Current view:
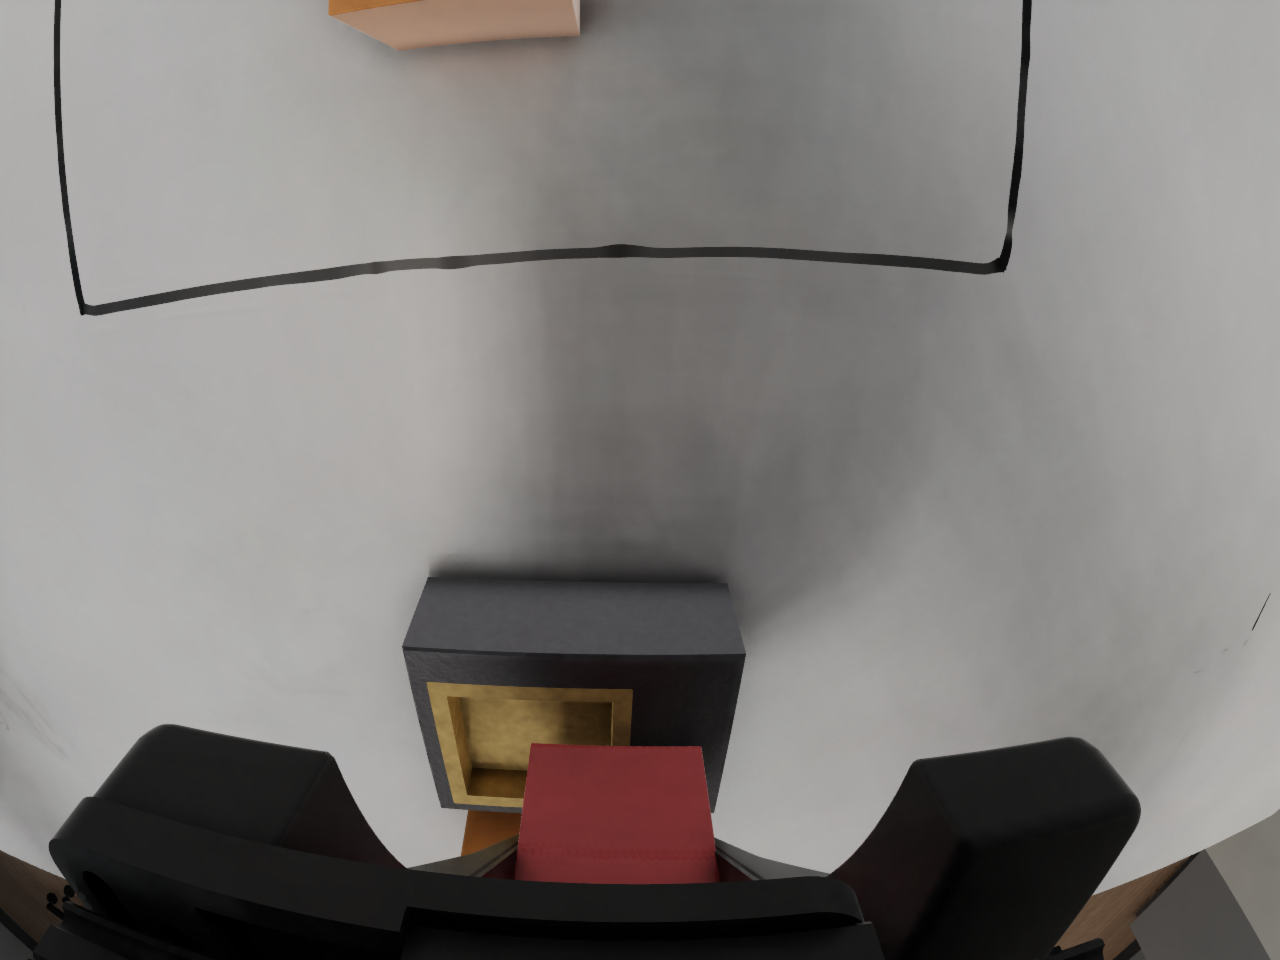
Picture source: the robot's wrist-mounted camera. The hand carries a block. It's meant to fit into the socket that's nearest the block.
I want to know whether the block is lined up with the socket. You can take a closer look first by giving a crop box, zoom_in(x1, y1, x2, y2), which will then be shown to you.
zoom_in(300, 310, 950, 960)
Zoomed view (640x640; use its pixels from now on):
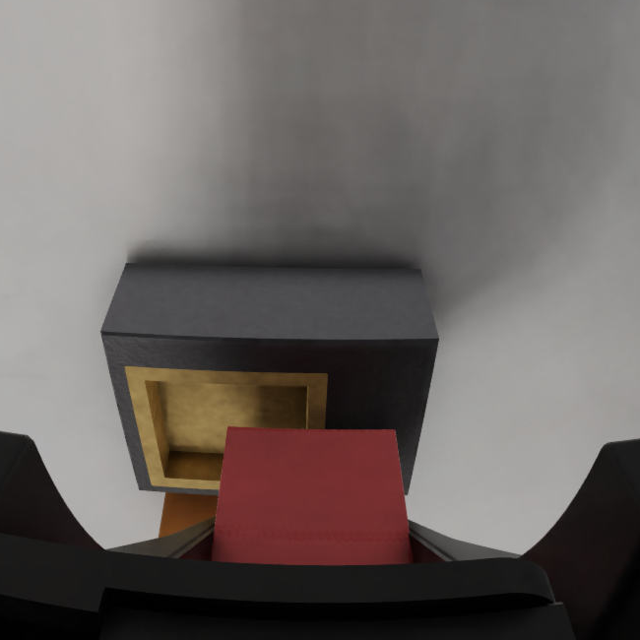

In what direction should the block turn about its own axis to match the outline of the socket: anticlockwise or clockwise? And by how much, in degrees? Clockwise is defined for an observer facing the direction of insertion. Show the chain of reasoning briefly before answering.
Across its leading end, its midline runs from x=231, y=477 to x=387, y=480
Matched to the socket, that would run from x=231, y=477 to x=387, y=480
So it's rolled about 0°
=> 0°

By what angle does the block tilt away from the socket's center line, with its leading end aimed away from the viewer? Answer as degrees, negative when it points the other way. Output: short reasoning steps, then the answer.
If it were straight, the block would be seen about 54° from end-on
It's seen about 51° from end-on
Its rear end leans 54 - 51 = 3° toward the viewer, so its leading end points away from the viewer
=> +3

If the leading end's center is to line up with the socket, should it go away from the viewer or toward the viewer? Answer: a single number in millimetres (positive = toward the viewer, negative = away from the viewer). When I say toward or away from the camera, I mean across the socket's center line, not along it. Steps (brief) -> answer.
Leading end at x=309, y=480, socket at x=230, y=437
Gap along the axis ≈ 15.2 mm
Pushed straight in, it lands at x=308, y=436
Its miss has a component of 4.4 px toward the viewer
Scale that way ≈ 2.31 px/mm
Offset = 4.4 / 2.31 = 1.9 mm
=> -1.9

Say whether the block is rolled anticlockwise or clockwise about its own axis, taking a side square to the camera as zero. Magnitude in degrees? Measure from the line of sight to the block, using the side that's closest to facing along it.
clockwise, 1°

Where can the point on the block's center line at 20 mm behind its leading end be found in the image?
x=310, y=543

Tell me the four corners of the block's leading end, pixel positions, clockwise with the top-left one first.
x=227, y=425, x=395, y=428, x=380, y=523, x=236, y=521

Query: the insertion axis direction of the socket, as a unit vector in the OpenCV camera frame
[-0.04, -0.44, 0.90]

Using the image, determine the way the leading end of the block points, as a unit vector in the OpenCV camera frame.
[-0.03, -0.40, 0.92]

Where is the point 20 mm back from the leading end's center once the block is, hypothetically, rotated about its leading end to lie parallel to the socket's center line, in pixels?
x=311, y=545

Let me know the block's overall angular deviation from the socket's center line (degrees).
3°
